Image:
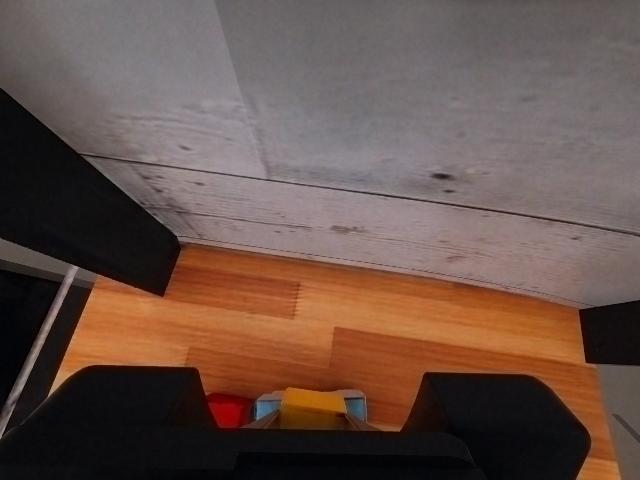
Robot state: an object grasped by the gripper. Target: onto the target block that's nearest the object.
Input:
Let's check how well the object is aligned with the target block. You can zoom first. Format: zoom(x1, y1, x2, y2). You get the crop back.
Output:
zoom(220, 290, 410, 480)
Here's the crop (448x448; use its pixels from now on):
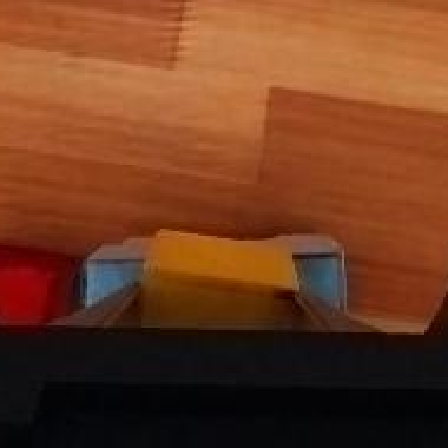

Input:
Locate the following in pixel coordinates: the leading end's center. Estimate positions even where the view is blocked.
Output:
(215, 307)

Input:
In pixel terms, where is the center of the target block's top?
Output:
(213, 328)

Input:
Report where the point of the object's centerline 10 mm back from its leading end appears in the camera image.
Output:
(214, 325)

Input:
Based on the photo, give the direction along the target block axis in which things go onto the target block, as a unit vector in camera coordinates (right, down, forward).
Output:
[-0.02, 0.34, 0.94]

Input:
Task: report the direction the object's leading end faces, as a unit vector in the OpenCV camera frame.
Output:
[0.00, 0.20, 0.98]

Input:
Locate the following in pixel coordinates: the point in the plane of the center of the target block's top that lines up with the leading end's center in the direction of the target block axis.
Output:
(215, 303)

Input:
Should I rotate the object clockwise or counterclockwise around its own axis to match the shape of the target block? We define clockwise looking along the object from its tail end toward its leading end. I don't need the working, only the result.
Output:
counterclockwise

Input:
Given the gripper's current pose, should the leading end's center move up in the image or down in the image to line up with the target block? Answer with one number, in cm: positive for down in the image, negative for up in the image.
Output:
0.48

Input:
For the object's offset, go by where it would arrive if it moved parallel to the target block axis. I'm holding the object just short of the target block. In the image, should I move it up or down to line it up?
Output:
down

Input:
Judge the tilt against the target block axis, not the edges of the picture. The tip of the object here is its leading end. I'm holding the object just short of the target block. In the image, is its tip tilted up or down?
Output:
Up

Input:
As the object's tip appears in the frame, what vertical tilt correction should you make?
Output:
Tip tilted down
